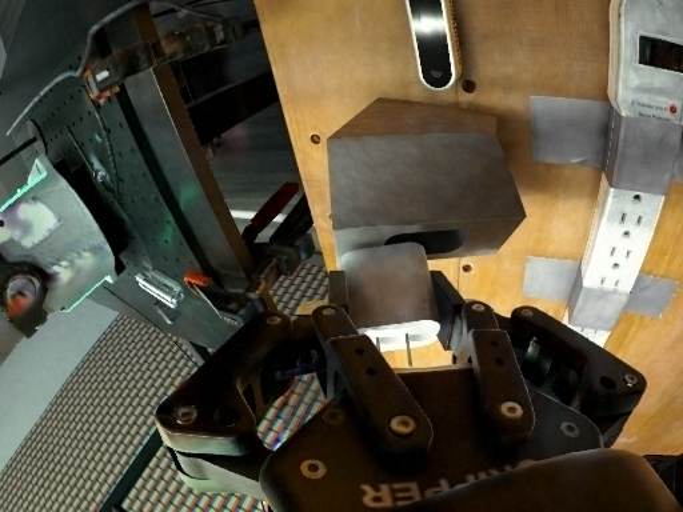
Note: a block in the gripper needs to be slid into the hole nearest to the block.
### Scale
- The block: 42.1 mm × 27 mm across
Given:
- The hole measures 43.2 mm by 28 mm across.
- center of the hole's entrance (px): (425, 244)
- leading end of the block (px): (383, 262)
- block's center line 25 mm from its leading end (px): (388, 306)
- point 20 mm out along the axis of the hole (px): (432, 281)
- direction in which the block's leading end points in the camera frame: [-0.03, -0.78, 0.62]
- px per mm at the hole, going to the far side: 0.8
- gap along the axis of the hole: 0.73 cm
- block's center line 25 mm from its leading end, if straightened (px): (389, 311)
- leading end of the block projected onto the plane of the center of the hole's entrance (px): (381, 249)
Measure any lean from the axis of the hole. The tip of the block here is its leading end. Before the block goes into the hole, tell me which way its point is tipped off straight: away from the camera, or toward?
Away
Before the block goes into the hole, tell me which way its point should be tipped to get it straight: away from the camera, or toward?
Toward
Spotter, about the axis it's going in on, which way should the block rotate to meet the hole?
Clockwise
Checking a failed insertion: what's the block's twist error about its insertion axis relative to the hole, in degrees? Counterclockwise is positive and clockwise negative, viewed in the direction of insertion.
9°
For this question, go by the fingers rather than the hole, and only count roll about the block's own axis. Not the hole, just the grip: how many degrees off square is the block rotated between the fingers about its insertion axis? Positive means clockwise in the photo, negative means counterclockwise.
-14°
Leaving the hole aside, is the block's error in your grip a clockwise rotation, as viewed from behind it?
No
